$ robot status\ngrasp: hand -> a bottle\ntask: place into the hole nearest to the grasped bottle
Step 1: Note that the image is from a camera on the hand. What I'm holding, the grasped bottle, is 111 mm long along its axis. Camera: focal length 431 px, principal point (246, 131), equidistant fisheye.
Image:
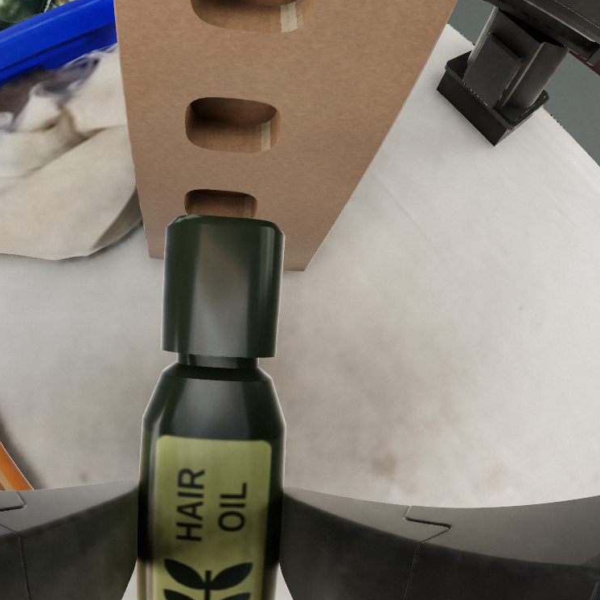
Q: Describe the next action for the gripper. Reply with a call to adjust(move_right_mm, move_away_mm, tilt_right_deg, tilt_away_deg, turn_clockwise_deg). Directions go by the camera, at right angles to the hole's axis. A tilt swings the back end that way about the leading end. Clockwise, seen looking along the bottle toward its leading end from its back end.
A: adjust(-0.2, 12.0, 0, -14, 0)
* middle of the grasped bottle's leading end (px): (225, 227)
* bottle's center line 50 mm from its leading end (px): (211, 474)
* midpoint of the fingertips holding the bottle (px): (216, 502)
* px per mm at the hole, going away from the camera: 2.4
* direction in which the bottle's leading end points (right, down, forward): [0.05, -0.90, 0.43]
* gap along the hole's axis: 3.63 cm
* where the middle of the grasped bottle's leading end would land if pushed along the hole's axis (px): (235, 96)
